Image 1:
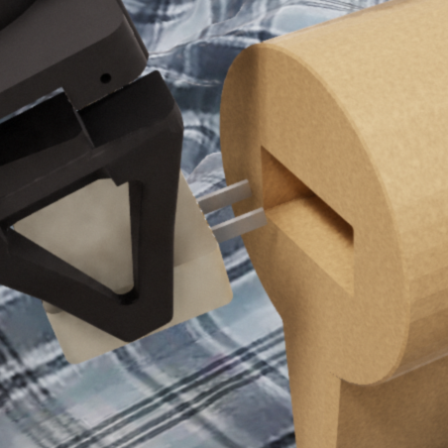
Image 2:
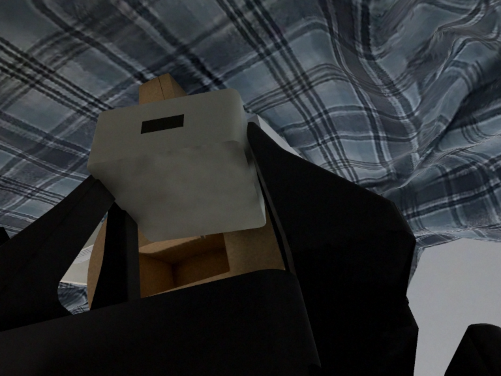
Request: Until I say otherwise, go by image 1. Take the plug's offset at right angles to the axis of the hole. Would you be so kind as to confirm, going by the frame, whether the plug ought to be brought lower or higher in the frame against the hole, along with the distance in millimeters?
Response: Lower, 9.4 mm
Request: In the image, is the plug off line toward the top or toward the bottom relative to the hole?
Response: Toward the top
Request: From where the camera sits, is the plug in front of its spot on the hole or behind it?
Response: behind
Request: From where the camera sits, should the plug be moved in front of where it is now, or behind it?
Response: in front
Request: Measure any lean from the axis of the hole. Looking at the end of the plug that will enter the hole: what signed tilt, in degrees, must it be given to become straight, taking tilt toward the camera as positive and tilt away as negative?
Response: -16.1°
